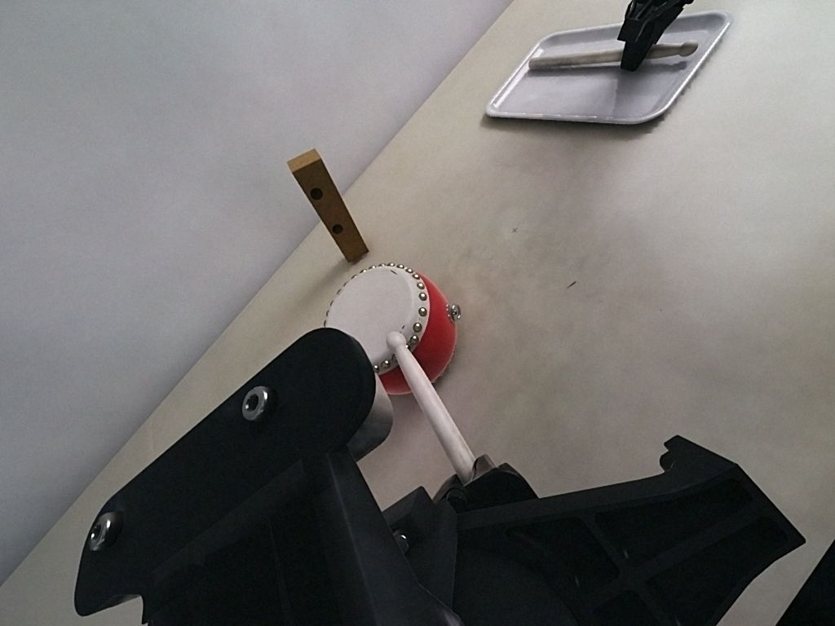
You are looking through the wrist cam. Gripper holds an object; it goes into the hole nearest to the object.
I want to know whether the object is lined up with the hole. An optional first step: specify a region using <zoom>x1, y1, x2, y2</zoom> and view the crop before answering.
<zoom>200, 170, 470, 440</zoom>
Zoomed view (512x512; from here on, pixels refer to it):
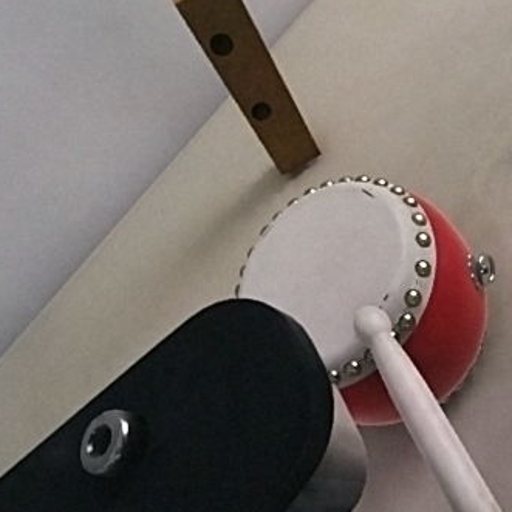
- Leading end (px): (362, 309)
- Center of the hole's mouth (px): (221, 44)
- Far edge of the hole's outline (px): (227, 55)
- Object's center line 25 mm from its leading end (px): (389, 357)
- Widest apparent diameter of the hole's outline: 24 px
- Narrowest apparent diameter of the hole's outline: 22 px
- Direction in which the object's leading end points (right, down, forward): [-0.48, -0.72, 0.50]
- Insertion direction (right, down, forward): [-0.45, -0.69, 0.57]
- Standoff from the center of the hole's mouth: 256.1 mm
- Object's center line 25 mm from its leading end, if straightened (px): (387, 356)
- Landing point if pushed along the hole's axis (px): (221, 44)
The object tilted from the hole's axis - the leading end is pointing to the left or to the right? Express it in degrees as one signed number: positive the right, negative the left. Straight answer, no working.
-1.2
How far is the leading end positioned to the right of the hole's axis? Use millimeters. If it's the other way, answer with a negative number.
0.0
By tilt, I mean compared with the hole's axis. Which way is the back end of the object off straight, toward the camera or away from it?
Away from the camera, by 4.9°.
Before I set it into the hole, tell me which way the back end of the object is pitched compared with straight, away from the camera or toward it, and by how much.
Away from the camera by 4.9°
